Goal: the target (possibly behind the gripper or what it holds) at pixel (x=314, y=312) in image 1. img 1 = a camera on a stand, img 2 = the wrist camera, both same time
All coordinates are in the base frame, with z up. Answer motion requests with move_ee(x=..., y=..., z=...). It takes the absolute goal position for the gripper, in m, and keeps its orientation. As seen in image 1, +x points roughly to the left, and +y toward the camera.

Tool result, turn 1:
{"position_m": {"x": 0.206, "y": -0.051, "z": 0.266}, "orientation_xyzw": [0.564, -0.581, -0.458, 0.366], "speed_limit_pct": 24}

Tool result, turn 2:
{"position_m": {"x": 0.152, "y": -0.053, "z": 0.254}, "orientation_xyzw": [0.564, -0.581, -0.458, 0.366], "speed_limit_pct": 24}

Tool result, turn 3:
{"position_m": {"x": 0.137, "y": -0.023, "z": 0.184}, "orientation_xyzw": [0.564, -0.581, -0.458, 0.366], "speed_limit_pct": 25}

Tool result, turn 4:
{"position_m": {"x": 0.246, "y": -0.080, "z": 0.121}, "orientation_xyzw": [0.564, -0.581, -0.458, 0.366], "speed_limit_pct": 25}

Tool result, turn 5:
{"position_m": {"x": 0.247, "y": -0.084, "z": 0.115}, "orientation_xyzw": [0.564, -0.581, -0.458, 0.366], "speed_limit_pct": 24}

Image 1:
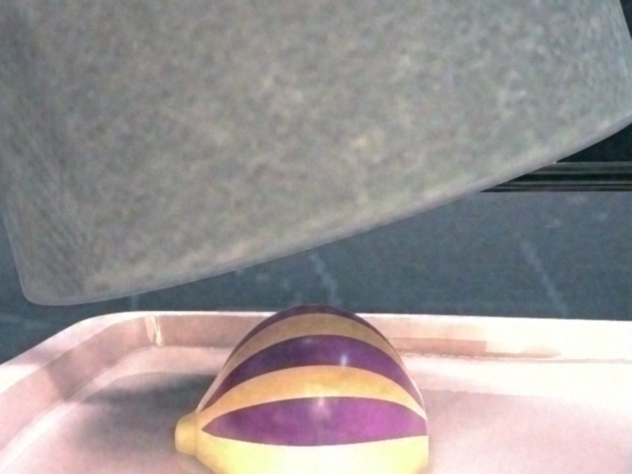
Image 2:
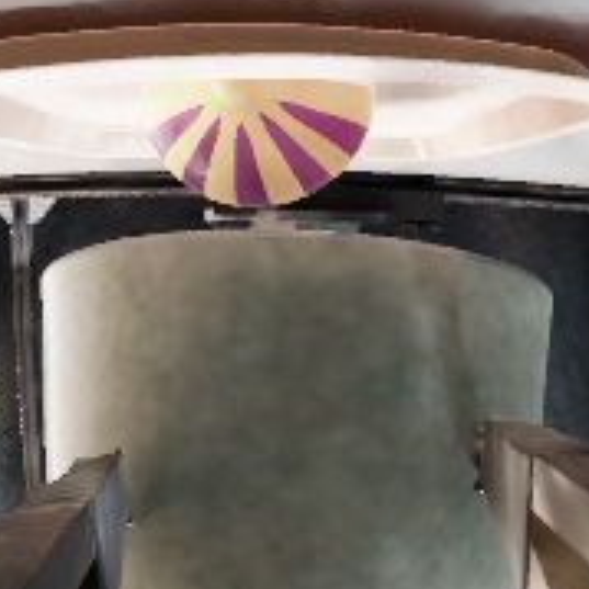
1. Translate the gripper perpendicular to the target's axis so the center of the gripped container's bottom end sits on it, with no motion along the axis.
move_ee(x=0.247, y=-0.073, z=0.115)

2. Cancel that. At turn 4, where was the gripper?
{"x": 0.246, "y": -0.080, "z": 0.121}
